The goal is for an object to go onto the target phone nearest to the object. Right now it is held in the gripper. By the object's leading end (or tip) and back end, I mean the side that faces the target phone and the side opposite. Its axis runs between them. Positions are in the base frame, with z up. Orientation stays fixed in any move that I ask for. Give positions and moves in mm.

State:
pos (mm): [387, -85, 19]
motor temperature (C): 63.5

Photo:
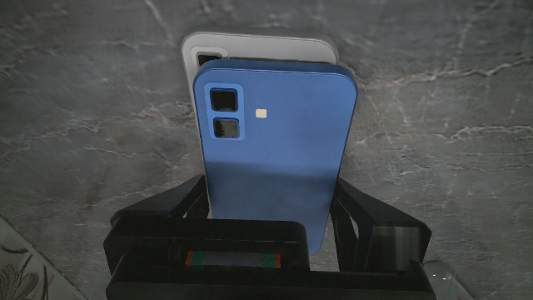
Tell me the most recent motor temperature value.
63.5 C

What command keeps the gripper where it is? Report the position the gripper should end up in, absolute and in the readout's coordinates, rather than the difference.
[387, -85, 19]
